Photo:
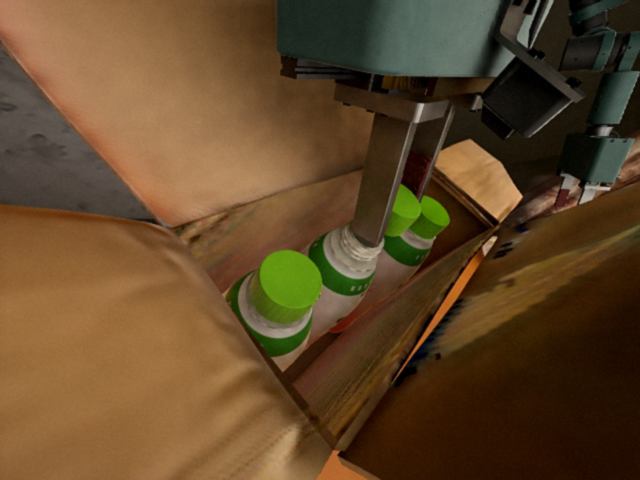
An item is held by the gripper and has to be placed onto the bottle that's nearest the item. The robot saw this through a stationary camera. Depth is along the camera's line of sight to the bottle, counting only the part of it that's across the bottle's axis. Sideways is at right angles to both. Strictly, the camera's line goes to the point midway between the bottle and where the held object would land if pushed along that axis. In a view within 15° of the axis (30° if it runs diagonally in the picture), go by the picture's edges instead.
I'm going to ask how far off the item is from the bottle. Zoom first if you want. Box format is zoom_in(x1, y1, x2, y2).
zoom_in(320, 160, 430, 270)
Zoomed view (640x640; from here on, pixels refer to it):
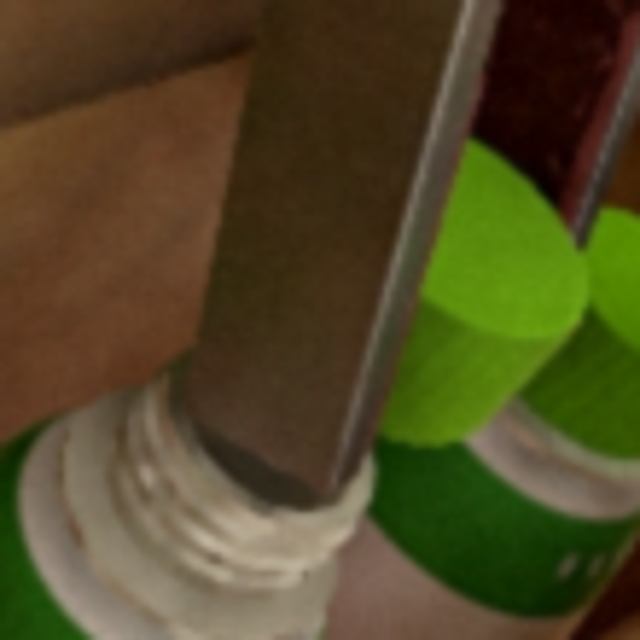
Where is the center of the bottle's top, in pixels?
(272, 429)
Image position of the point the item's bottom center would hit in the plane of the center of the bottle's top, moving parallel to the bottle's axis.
(317, 382)
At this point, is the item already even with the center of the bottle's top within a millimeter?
No
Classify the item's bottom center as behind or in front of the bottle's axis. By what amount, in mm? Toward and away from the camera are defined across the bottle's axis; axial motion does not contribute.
11 mm behind
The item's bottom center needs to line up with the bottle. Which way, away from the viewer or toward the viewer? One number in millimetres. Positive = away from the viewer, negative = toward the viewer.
-11
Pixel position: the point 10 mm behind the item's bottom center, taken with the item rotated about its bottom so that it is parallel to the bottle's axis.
(423, 260)
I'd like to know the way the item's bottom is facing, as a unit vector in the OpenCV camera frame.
[-0.39, 0.58, 0.72]
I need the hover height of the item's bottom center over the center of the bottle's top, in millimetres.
10
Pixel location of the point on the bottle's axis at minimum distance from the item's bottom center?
(323, 370)
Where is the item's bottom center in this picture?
(367, 324)
